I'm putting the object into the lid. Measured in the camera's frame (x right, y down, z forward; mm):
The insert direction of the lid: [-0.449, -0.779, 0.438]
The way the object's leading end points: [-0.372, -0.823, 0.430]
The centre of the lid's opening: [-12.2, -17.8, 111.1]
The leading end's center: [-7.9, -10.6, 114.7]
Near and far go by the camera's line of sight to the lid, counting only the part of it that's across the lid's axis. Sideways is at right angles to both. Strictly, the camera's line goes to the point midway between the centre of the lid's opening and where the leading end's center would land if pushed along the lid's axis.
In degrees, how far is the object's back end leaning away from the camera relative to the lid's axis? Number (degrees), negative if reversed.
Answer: 0
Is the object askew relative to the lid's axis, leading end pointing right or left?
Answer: right
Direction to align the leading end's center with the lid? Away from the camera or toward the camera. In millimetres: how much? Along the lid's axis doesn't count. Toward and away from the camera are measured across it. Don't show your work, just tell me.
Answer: 6.9 mm toward
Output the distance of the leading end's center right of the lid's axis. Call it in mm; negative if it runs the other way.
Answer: +0.3
